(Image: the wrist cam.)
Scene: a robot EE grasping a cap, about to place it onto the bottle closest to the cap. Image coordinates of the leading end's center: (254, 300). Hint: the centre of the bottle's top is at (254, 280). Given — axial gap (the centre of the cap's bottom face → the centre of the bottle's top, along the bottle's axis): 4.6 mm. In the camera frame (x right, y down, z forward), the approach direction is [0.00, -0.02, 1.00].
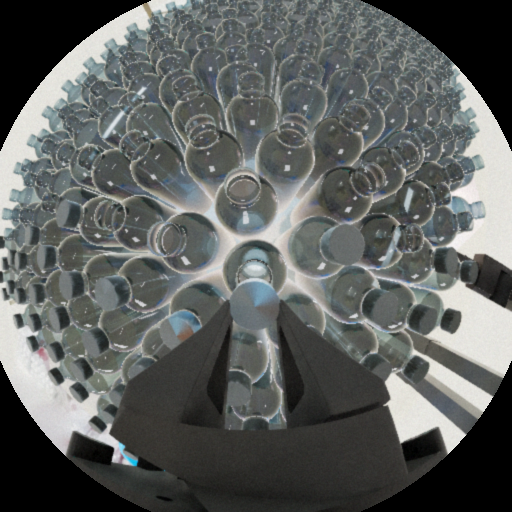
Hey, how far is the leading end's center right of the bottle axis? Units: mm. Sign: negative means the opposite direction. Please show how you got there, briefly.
Leading end at (254, 300), bottle at (254, 280)
Gap along the axis ≈ 4.6 mm
Pushed straight on, it lands at (254, 298)
Its miss has a component of 0.3 px right
Scale that way ≈ 1.56 px/mm
Offset = 0.3 / 1.56 = 0.2 mm
Answer: +0.2
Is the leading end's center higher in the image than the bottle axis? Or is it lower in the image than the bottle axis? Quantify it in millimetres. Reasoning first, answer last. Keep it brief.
Leading end at (254, 300), bottle at (254, 280)
Gap along the axis ≈ 4.6 mm
Pushed straight on, it lands at (254, 298)
Its miss has a component of 17.8 px down in the image
Scale that way ≈ 1.52 px/mm
Offset = 17.8 / 1.52 = 11.7 mm
Answer: Lower, 11.7 mm
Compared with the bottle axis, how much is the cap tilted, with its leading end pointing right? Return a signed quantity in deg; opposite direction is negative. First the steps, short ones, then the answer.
Leading end at (254, 300)
10 mm back along its center line: (254, 303)
If it were straight, that would be at (254, 304)
The difference has a component of 0.2 px right
At about 1.75 px/mm, that's 0.2 / 1.75 = 0.1 mm
Its rear end leans asin(0.1 / 10) = 1° that way, so its leading end points left
Answer: -1
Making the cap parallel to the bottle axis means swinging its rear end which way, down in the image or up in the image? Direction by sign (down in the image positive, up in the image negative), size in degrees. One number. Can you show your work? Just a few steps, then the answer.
Leading end at (254, 300)
10 mm back along its center line: (254, 303)
If it were straight, that would be at (254, 304)
The difference has a component of 0.5 px up in the image
At about 1.67 px/mm, that's 0.5 / 1.67 = 0.3 mm
Its rear end leans asin(0.3 / 10) = 2° that way, so its leading end points down in the image
Answer: +2
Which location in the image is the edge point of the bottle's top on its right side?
(273, 280)
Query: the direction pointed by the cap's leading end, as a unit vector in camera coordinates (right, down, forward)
[-0.01, 0.01, 1.00]
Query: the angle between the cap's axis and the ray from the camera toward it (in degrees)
13°
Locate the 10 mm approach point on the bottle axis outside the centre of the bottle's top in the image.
(254, 283)
